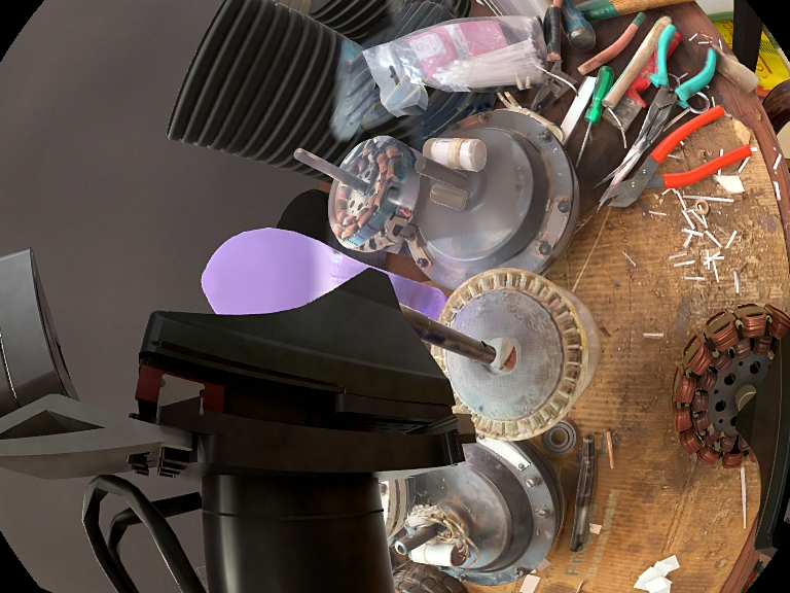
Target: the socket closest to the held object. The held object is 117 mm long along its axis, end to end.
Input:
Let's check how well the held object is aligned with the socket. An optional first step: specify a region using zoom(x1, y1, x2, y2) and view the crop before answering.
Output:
zoom(420, 310, 530, 420)
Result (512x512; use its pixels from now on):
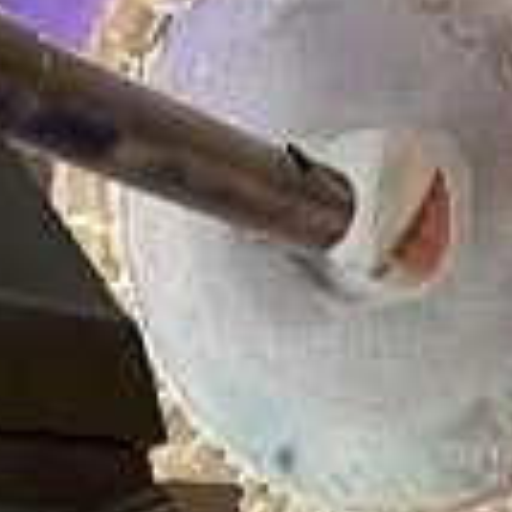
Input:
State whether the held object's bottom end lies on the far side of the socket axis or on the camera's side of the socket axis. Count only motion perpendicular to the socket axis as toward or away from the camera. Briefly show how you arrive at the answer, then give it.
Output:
Leading end at [320, 211], socket at [371, 216]
Gap along the axis ≈ 3.6 mm
Pushed straight in, it lands at [331, 209]
Its miss has a component of 37.9 px away from the camera
Scale that way ≈ 5.69 px/mm
Offset = 37.9 / 5.69 = 6.7 mm
=> Far side
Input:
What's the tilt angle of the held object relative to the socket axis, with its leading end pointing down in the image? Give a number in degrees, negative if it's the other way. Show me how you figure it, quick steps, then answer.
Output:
Leading end at [320, 211]
50 mm back along its center line: [103, 122]
If it were straight, that would be at [139, 243]
The difference has a component of 127.5 px up in the image
At about 7.7 px/mm, that's 127.5 / 7.7 = 16.6 mm
Its tail end leans asin(16.6 / 50) = 19° that way, so its leading end points down in the image
=> 19
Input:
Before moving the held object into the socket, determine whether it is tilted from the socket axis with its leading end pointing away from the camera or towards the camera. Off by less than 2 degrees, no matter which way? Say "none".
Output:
Towards
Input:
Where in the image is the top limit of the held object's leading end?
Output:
[321, 168]
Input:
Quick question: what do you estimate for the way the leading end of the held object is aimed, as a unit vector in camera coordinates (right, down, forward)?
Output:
[0.77, 0.36, 0.53]
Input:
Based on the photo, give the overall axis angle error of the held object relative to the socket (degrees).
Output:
20
